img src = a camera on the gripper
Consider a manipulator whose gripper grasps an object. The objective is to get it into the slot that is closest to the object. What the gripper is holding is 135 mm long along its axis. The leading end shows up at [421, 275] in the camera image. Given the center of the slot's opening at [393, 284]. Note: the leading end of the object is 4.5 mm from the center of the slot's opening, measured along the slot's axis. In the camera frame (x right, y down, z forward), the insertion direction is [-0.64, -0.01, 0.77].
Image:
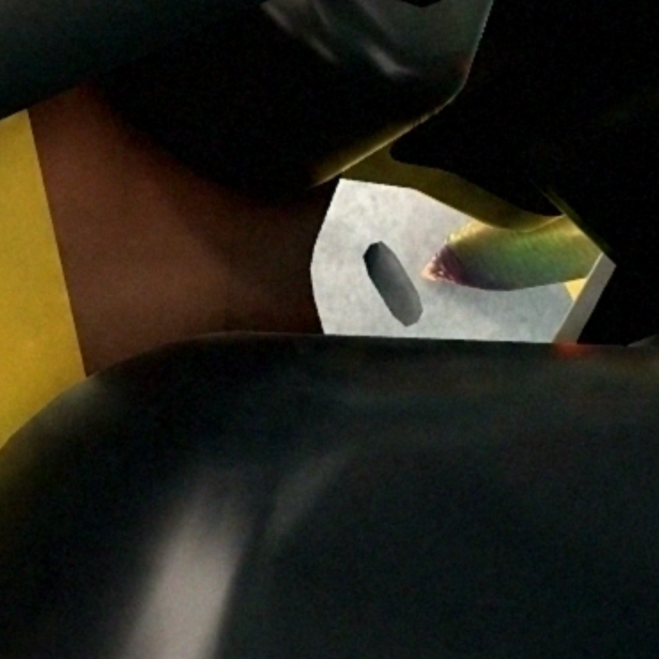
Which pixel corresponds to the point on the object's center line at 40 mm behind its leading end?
[554, 241]
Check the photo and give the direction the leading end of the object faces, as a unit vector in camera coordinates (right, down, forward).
[-0.58, 0.14, 0.80]
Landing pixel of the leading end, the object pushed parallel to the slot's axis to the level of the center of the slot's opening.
[407, 275]
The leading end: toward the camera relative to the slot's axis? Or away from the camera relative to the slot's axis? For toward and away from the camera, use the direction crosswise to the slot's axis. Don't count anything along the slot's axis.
away
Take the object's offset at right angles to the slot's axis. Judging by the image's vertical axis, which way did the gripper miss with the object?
Up
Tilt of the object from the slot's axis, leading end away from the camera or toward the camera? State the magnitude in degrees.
away, 4 degrees
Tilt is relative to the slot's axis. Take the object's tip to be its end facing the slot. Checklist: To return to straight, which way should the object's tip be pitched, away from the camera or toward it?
The tip should be pitched 4° toward the camera.
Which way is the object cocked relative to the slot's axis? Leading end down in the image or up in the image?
down
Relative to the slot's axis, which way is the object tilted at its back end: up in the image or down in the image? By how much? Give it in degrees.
up, 8 degrees
